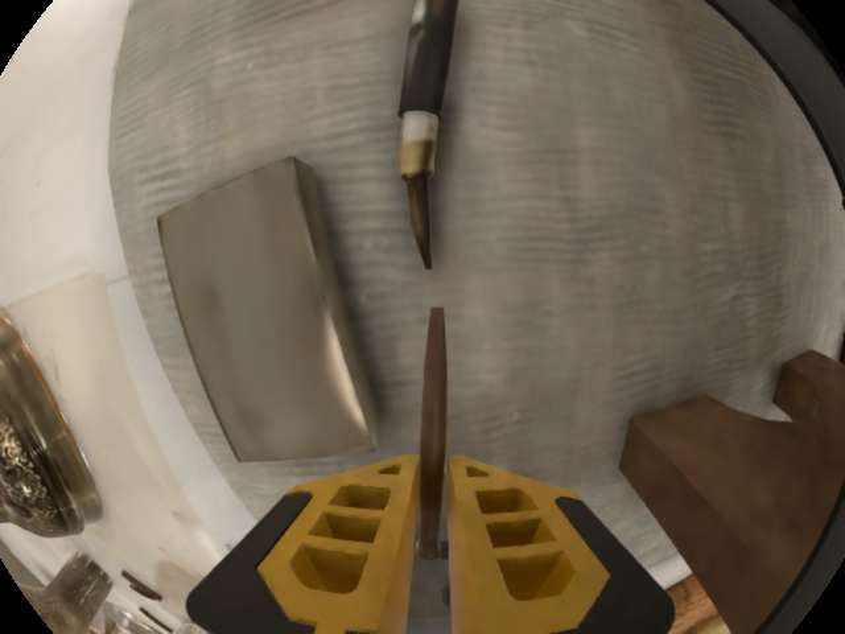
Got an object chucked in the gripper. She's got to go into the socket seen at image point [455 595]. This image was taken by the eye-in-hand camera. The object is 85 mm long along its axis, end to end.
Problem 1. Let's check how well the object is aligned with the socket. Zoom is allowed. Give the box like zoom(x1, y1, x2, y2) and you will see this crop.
zoom(360, 480, 510, 630)
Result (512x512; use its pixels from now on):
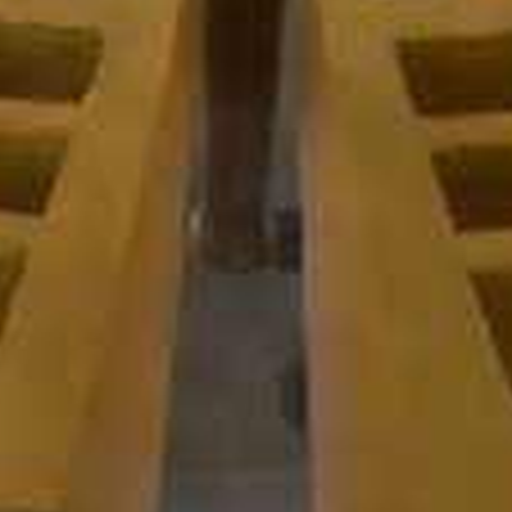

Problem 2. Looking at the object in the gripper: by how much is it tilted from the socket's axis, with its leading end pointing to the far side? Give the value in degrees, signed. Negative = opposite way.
0

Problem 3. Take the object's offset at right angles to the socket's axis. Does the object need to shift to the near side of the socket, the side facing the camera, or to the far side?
near

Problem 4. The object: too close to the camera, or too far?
Too far
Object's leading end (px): [232, 247]
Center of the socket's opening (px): [327, 393]
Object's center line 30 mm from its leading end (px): [241, 53]
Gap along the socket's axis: 17.6 mm
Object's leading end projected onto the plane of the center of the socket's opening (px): [238, 330]
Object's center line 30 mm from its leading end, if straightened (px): [218, 52]
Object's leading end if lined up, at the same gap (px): [330, 315]
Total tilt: 4°
